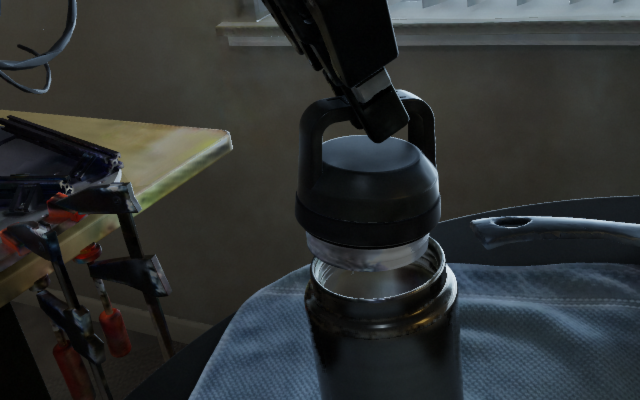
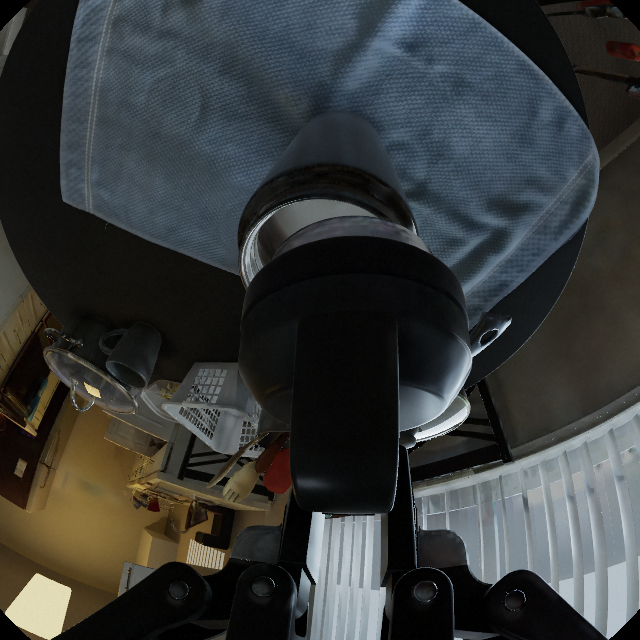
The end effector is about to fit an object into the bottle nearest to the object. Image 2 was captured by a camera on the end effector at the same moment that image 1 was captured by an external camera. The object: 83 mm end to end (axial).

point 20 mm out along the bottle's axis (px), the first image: (372, 228)
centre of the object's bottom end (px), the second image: (353, 286)
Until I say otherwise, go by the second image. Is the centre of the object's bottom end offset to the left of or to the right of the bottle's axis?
right
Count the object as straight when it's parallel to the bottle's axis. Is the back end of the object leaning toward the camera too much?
No
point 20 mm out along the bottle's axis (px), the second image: (320, 311)
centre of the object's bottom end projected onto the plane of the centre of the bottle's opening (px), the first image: (368, 249)
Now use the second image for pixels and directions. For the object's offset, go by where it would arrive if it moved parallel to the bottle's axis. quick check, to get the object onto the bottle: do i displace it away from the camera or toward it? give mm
away from the camera, 1.3 mm
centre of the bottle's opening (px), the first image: (376, 259)
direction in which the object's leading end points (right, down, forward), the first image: [0.02, 0.90, 0.43]
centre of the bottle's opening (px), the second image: (324, 277)
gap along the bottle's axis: 6.0 mm
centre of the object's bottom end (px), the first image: (367, 240)
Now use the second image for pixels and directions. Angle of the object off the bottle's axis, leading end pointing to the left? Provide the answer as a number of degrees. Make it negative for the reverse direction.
1
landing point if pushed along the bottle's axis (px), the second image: (353, 276)
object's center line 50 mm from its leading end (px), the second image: (354, 407)
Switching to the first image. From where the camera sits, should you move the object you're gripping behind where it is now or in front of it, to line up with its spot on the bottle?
In front
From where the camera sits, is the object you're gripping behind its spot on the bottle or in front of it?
Behind
